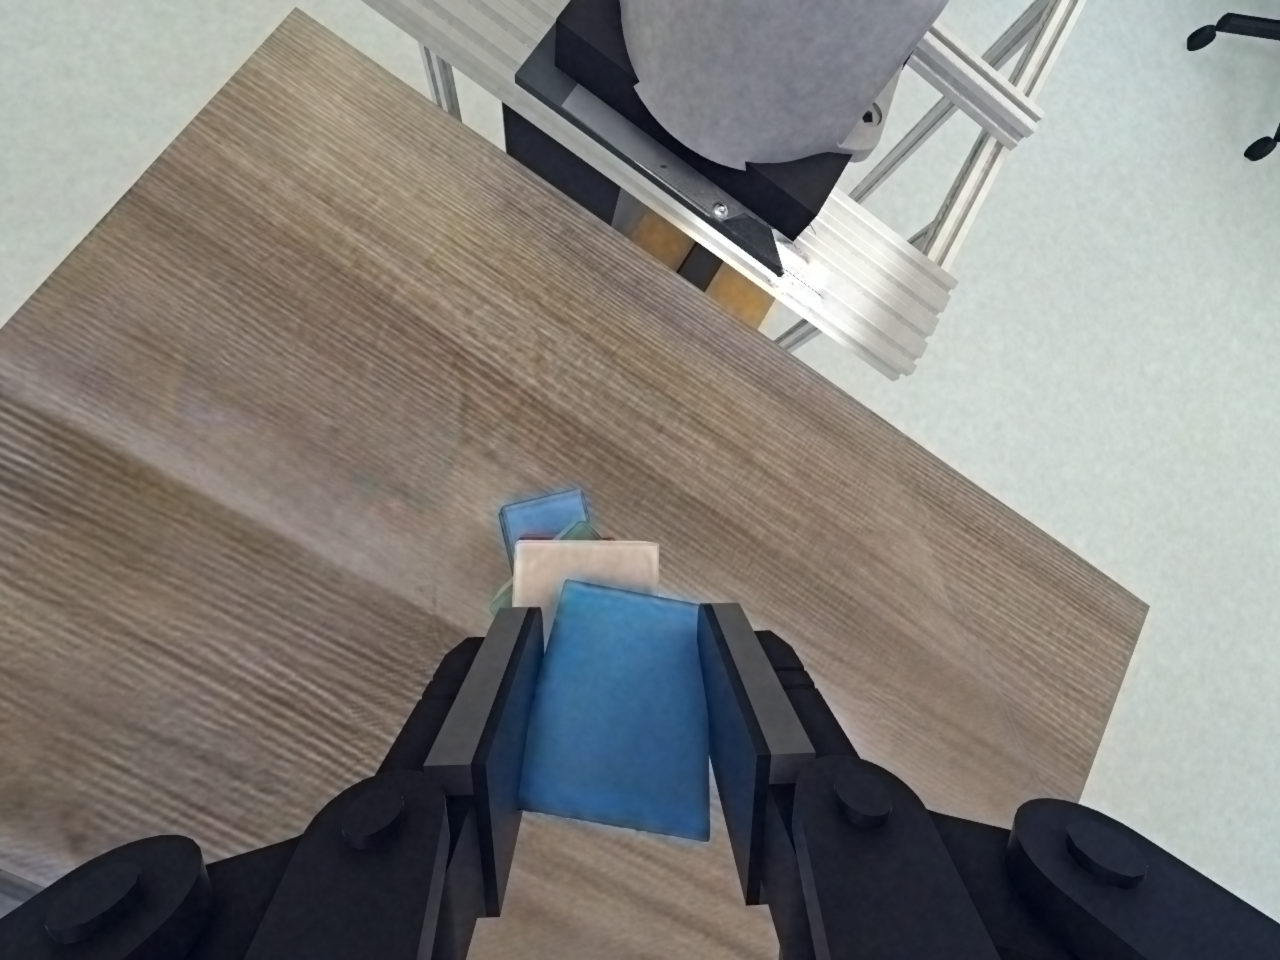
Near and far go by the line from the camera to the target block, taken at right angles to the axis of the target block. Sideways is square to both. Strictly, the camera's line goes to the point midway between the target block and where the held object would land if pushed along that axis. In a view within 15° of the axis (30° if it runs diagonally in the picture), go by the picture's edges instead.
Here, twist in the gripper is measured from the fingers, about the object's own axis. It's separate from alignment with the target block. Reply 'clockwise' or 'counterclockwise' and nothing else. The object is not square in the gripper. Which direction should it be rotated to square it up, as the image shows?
counterclockwise
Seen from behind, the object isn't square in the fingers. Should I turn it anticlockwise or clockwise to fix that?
anticlockwise
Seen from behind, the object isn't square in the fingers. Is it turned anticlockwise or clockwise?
clockwise
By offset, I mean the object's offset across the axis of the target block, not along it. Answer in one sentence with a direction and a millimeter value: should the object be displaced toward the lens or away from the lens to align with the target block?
It should be displaced 11.5 mm toward the lens.
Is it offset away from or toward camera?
Away
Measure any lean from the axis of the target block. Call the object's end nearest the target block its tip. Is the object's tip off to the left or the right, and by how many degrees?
The right, 8°
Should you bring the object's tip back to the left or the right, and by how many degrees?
The left, 8°
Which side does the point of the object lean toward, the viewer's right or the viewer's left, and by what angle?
The viewer's right, 8°
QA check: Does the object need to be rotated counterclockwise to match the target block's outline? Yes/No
Yes
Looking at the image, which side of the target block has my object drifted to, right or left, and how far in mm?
Right, 1.4 mm
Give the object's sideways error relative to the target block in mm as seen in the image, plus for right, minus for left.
+1.4 mm
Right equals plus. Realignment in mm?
-1.4 mm
